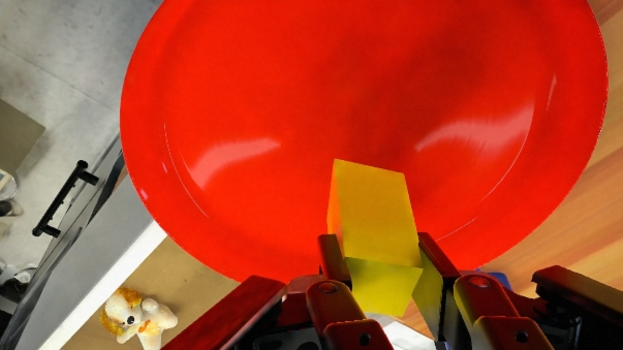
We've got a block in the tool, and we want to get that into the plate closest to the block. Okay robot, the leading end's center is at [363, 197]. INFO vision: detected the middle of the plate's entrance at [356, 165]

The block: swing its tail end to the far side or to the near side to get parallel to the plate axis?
Near side
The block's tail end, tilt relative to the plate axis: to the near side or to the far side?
Far side
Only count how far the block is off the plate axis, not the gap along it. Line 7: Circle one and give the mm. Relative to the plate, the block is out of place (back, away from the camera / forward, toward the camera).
Back, away from the camera, 9.9 mm
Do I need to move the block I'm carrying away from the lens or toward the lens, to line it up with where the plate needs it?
I need to move it toward the lens.
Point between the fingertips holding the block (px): [371, 256]
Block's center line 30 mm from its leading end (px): [373, 264]
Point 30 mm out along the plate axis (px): [366, 219]
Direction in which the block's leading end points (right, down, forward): [-0.03, -0.79, 0.62]
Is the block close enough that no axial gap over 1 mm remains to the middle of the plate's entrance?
No
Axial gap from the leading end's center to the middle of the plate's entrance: 8.0 mm
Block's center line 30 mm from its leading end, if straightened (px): [373, 255]
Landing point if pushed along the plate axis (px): [360, 184]
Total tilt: 11 deg
